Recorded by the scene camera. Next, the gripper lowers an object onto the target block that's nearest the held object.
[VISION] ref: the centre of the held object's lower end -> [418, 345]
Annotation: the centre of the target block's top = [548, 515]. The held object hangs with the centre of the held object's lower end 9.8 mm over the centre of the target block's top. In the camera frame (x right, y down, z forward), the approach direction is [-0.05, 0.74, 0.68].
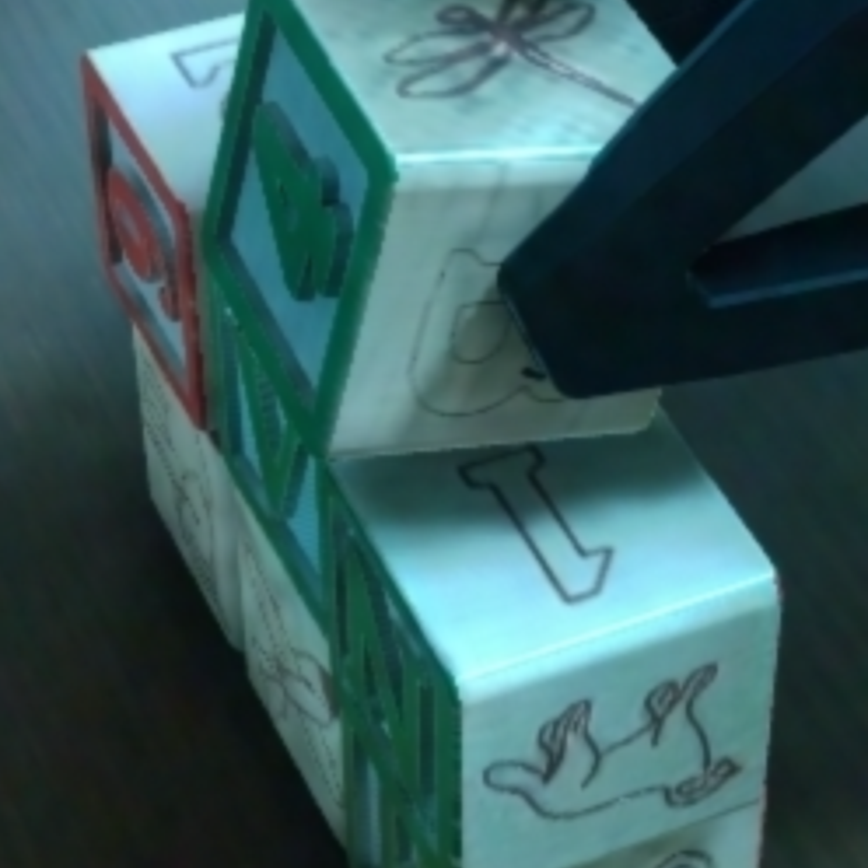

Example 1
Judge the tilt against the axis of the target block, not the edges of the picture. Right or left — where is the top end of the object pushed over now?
It is pushed over to the right.
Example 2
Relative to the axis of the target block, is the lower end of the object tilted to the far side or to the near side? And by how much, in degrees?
Near side, 5°
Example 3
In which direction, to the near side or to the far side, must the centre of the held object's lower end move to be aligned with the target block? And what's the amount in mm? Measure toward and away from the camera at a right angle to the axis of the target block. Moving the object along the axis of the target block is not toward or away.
Near side, 11 mm
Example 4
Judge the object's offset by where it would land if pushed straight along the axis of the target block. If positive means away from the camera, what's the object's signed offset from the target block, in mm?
+11 mm
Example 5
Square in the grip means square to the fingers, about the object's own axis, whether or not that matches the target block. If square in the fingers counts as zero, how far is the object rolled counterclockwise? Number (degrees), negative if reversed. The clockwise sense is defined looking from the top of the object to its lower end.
-1
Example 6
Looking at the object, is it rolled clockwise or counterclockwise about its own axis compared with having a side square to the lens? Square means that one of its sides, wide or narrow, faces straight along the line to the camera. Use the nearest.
Counterclockwise
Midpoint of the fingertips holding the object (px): [438, 217]
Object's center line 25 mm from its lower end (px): [484, 99]
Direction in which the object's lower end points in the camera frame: [-0.27, 0.77, 0.58]
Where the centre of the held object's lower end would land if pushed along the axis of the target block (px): [420, 430]
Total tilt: 14°
